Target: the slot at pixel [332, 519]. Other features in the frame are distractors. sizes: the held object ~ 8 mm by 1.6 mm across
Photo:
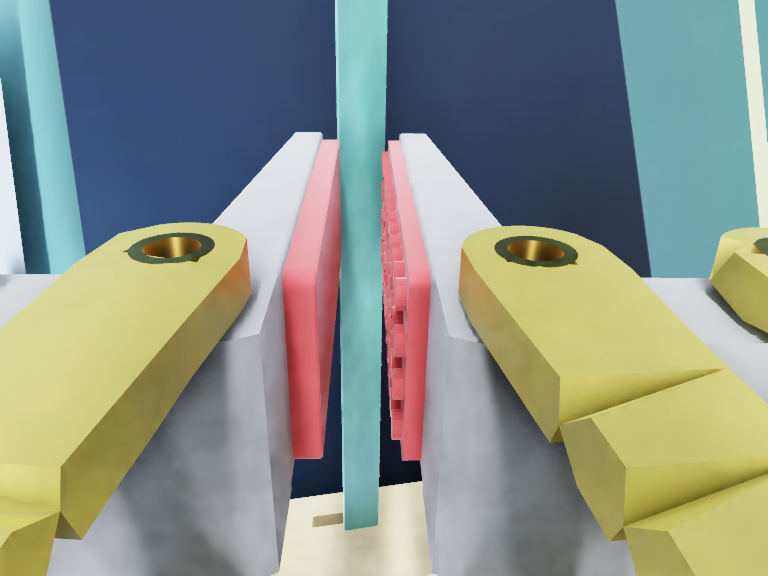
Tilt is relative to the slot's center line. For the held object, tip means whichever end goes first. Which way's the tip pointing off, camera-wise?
Away from the camera.

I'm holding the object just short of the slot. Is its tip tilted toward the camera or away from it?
Away from the camera.

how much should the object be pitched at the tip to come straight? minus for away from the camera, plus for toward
+8.1°

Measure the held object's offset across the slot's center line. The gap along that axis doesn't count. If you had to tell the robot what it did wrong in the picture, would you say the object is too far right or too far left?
I'd say it's too far right.

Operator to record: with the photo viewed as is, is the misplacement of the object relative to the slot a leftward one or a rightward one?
Rightward

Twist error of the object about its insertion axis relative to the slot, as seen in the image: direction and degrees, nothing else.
counterclockwise 9.6°

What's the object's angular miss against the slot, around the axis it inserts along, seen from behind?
9.6 degrees counterclockwise

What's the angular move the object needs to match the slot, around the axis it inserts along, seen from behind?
9.6 degrees clockwise

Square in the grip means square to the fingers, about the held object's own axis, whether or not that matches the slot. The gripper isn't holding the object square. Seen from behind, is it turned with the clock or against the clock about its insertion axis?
It's turned against the clock.

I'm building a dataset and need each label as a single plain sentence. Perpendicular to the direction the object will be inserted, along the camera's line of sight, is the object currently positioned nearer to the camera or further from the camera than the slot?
It is positioned nearer to the camera.

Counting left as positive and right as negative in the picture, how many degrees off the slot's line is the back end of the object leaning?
-7.0°

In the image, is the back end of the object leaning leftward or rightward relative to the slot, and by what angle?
Rightward, 7.0°
